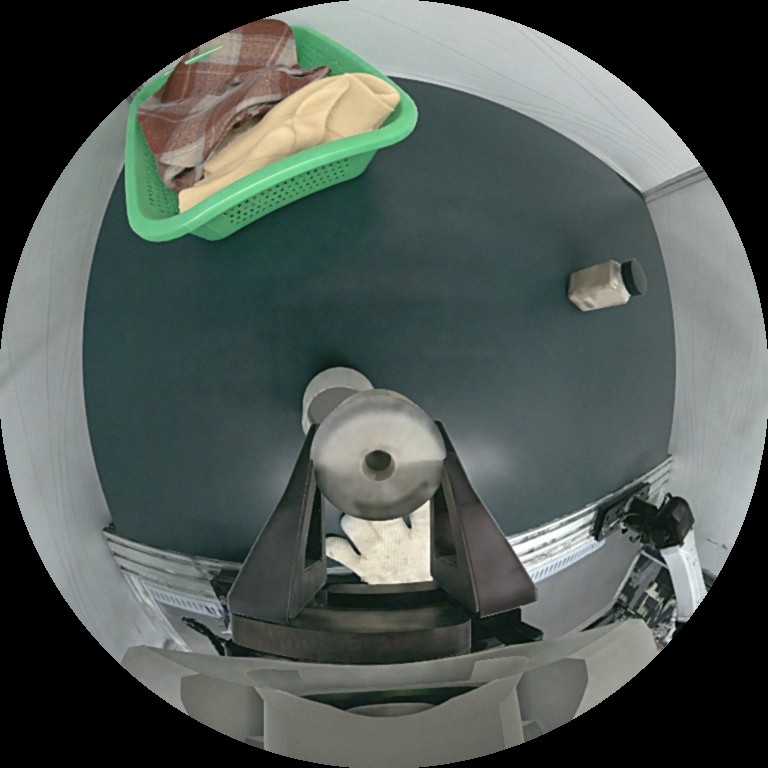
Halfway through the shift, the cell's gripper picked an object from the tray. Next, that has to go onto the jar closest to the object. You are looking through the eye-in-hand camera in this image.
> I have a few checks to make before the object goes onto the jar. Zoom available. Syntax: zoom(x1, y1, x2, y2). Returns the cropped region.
zoom(280, 330, 480, 530)
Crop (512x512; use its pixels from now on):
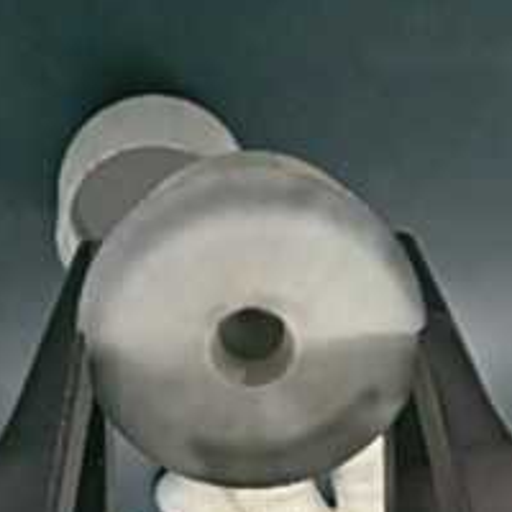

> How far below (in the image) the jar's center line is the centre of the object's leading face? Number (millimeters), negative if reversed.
1.5

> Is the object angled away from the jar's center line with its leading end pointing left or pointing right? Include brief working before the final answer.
Leading end at (249, 280)
30 mm back along its center line: (251, 333)
If it were straight, that would be at (277, 334)
The difference has a component of 25.6 px left
At about 6.67 px/mm, that's 25.6 / 6.67 = 3.8 mm
Its tail end leans asin(3.8 / 30) = 7° that way, so its leading end points right
Answer: right

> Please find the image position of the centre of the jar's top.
(153, 238)

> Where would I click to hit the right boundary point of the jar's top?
(251, 235)

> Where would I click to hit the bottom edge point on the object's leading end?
(250, 398)

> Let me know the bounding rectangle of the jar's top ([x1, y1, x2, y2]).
[56, 139, 251, 331]

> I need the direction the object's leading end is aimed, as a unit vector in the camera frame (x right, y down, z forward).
[-0.03, -0.06, 1.00]

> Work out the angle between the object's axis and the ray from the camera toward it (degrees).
15

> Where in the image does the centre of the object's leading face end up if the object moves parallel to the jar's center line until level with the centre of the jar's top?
(230, 242)

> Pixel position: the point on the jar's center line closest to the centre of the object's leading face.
(153, 275)

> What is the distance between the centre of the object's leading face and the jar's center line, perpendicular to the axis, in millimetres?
18.4
